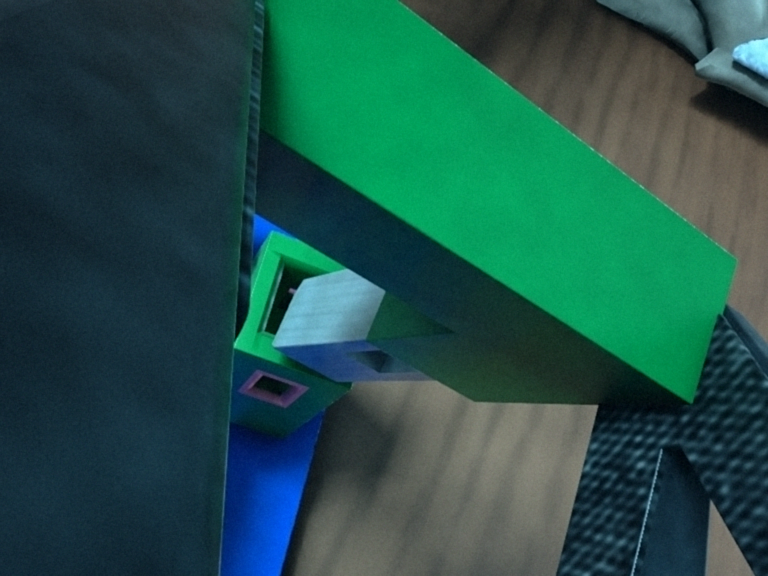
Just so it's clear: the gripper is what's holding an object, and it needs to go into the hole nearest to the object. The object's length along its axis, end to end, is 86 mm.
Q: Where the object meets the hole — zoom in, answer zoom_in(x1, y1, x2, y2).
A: zoom_in(160, 80, 540, 460)
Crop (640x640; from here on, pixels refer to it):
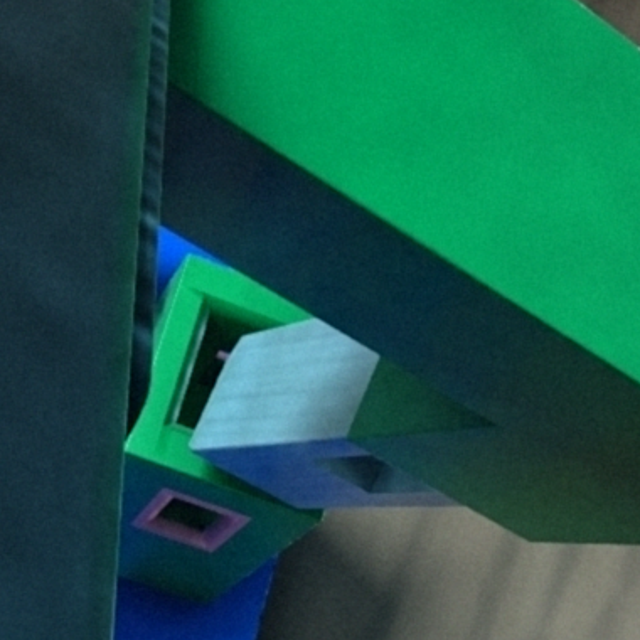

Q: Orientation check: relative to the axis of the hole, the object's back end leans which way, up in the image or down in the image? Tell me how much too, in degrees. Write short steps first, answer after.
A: Lower end at (248, 425)
50 mm back along its center line: (504, 393)
If it were straight, that would be at (422, 244)
The difference has a component of 127.1 px down in the image
At about 11.29 px/mm, that's 127.1 / 11.29 = 11.3 mm
Its back end leans asin(11.3 / 50) = 13° that way, so its lower end points up in the image
So: down, 13 degrees

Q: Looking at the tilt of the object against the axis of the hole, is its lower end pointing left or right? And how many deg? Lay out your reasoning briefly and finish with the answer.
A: Lower end at (248, 425)
50 mm back along its center line: (504, 393)
If it were straight, that would be at (422, 244)
The difference has a component of 90.5 px right
At about 11.29 px/mm, that's 90.5 / 11.29 = 8.0 mm
Its back end leans asin(8.0 / 50) = 9° that way, so its lower end points left
So: left, 9 degrees

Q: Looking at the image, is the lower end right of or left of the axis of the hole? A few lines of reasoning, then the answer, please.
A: Lower end at (248, 425), hole at (254, 384)
Gap along the axis ≈ 4.7 mm
Pushed straight in, it lands at (236, 437)
Its miss has a component of 16.7 px left
Scale that way ≈ 8.48 px/mm
Offset = 16.7 / 8.48 = 2.0 mm
So: left

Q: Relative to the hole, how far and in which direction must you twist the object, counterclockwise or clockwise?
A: Twist it 5° counterclockwise.

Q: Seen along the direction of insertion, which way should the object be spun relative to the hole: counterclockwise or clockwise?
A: It should be spun counterclockwise.

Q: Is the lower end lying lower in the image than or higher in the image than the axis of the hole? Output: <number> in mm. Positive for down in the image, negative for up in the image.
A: 6.6

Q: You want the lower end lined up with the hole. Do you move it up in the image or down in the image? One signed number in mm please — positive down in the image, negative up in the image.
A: -6.6

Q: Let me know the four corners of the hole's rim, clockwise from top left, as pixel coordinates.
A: (207, 298), (336, 347), (302, 472), (167, 424)

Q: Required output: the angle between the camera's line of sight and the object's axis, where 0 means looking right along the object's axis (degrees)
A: 25 degrees

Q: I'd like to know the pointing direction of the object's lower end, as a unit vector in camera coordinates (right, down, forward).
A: [-0.49, 0.10, 0.86]

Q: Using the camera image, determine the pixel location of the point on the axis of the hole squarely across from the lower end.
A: (266, 371)
